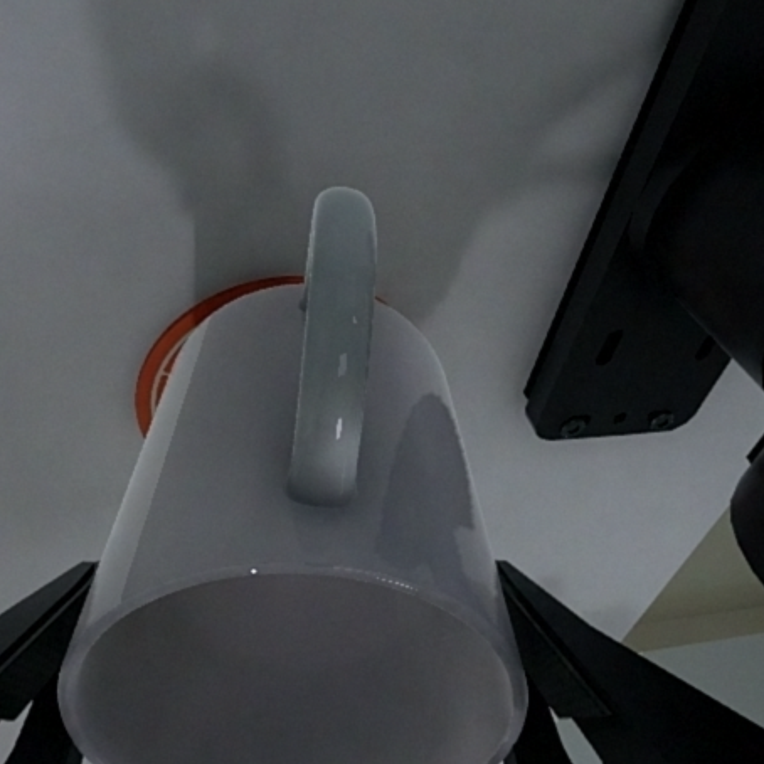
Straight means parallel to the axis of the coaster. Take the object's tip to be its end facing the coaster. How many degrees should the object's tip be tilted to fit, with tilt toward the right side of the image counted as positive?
-11°
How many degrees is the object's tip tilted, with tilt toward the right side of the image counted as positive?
11°
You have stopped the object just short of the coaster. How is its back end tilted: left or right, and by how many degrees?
Left, 11°
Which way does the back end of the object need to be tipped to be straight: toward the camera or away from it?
The back end needs to be tipped away from the camera.
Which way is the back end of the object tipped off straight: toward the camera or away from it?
The back end is tipped toward the camera.
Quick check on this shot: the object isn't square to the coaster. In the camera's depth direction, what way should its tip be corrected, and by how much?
Toward the camera, 11°
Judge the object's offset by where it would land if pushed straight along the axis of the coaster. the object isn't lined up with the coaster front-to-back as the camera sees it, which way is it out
forward, toward the camera
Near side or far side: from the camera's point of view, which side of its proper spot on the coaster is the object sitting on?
Near side
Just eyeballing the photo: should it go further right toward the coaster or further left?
It should go further left.
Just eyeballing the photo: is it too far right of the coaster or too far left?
It's too far right.
